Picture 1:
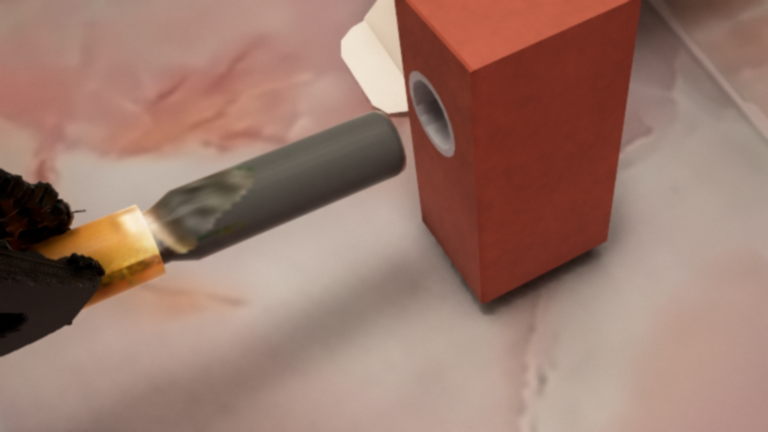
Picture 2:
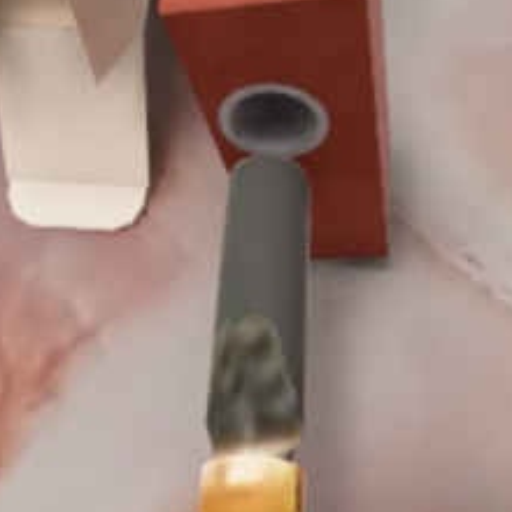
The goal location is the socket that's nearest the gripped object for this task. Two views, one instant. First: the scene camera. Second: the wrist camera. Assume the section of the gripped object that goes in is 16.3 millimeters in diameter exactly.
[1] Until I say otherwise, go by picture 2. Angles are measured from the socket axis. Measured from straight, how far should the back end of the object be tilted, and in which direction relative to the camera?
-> 7°, away from the camera
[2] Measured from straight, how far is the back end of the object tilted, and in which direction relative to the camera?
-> 7°, toward the camera
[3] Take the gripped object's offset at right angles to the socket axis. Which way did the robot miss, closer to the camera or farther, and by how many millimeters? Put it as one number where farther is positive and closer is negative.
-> +3.6 mm
